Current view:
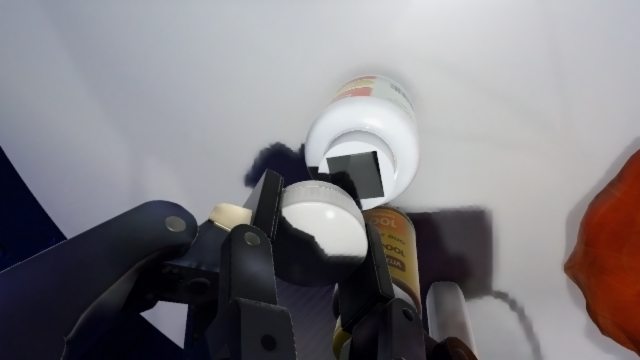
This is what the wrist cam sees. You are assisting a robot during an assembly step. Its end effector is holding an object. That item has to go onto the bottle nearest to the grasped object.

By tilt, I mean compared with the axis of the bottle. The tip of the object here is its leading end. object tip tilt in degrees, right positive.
-12

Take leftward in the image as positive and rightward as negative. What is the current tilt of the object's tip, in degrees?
12°

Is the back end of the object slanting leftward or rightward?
It slants rightward.

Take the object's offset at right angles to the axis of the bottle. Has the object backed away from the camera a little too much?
Yes

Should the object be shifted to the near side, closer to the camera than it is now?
Yes

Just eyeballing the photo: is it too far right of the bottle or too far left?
It's too far left.
